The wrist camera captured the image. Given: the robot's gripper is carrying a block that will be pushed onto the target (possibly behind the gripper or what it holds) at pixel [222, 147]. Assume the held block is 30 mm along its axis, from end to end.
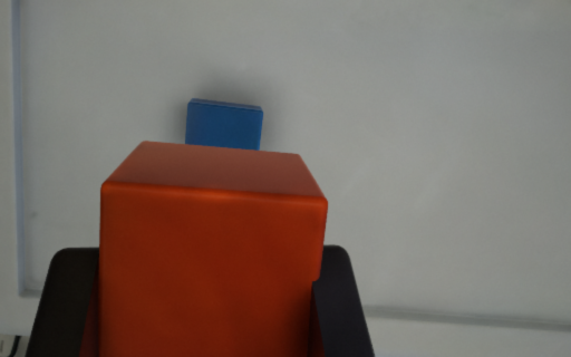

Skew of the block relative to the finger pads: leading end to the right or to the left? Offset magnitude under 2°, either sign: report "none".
Right

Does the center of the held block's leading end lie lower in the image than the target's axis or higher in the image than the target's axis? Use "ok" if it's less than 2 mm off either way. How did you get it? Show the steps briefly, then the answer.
Leading end at (216, 223), target at (222, 147)
Gap along the axis ≈ 113.9 mm
Pushed straight on, it lands at (227, 122)
Its miss has a component of 24.8 px toward the top of the picture
Scale that way ≈ 2.48 px/mm
Offset = 24.8 / 2.48 = 10.0 mm
So: Higher

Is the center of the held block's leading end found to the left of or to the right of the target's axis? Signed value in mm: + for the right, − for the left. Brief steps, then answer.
Leading end at (216, 223), target at (222, 147)
Gap along the axis ≈ 113.9 mm
Pushed straight on, it lands at (227, 122)
Its miss has a component of 6.3 px to the right
Scale that way ≈ 2.53 px/mm
Offset = 6.3 / 2.53 = 2.5 mm
So: 2.5

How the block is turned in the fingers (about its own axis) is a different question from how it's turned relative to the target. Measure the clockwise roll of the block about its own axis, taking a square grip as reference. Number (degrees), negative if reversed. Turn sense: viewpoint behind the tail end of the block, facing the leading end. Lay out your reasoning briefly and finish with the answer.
Across its leading end, its midline runs from (136, 218) to (293, 229)
Square in the fingers, that would run from (136, 223) to (293, 224)
So it's rolled about 4° clockwise
So: 4
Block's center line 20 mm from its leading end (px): (212, 267)
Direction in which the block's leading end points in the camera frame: [-0.10, -0.25, 0.96]
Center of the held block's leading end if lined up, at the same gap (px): (205, 273)
